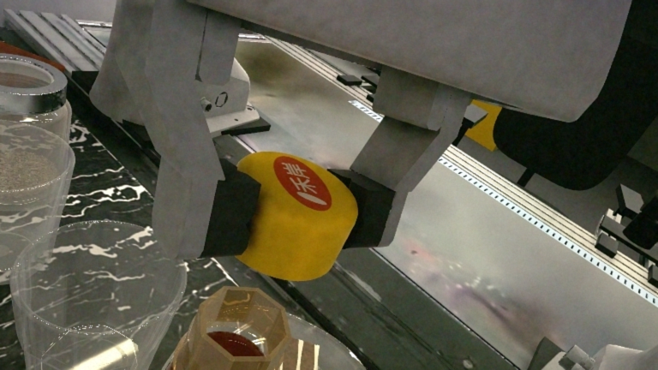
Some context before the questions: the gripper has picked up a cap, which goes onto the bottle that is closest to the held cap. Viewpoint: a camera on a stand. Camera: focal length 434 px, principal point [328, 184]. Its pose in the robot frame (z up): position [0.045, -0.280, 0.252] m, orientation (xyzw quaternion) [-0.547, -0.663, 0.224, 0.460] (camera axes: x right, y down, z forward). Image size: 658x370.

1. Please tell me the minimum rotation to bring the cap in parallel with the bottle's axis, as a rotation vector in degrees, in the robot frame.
[2, 4, 0]

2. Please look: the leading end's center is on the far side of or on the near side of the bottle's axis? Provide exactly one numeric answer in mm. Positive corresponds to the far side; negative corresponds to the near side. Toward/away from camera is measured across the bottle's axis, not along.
+6

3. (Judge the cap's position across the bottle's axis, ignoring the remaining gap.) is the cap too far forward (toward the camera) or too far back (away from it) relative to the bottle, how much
too far back, 6 mm

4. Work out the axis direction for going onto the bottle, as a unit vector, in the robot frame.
[0.00, 0.00, -1.00]

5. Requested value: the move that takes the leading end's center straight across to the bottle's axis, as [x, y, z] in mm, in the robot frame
[6.3, -0.1, 0.0]

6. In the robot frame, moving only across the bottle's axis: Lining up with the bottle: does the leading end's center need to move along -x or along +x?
+x

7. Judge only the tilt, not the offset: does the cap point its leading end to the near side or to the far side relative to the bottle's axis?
Near side

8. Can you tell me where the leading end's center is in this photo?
[276, 237]

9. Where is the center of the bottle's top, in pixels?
[246, 321]

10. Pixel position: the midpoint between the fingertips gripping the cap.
[281, 247]

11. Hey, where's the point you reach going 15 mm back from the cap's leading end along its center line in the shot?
[298, 188]

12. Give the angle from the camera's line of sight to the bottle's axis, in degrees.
42 deg

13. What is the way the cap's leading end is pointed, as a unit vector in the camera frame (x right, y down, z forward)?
[-0.39, 0.82, 0.41]

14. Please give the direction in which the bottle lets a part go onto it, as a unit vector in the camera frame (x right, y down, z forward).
[-0.37, 0.80, 0.48]

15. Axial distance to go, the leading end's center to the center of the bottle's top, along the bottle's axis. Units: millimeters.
25 mm

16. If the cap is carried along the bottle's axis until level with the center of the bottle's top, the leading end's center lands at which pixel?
[249, 303]

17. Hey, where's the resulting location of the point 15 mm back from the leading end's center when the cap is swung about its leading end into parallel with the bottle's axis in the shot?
[296, 189]

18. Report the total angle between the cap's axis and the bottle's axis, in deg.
4 deg
